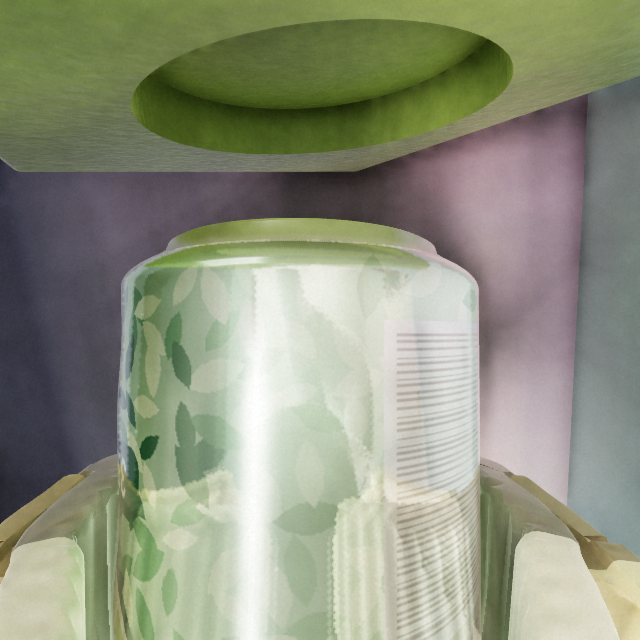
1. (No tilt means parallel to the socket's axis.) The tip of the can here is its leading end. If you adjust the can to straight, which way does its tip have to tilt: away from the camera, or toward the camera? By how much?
Toward the camera, 14 degrees
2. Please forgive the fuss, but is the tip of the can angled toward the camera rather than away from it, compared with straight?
No
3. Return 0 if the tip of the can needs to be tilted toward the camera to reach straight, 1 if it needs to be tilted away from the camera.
0
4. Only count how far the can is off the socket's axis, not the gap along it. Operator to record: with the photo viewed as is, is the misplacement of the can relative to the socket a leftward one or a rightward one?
Leftward
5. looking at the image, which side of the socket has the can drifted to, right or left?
left
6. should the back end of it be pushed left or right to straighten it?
right
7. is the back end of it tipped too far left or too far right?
left
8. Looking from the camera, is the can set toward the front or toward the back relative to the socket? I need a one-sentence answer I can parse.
It is set toward the front.
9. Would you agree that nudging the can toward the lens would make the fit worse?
Yes
